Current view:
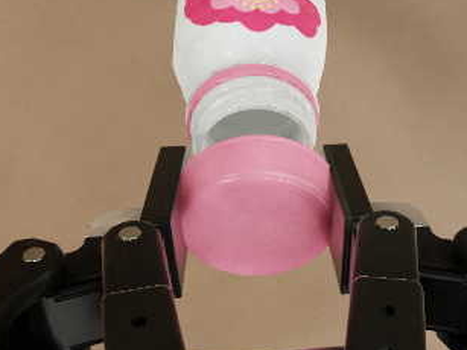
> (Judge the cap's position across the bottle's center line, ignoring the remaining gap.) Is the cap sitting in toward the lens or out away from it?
in
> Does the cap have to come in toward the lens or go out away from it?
out
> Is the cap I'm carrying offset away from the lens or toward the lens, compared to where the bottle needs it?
It's offset toward the lens.
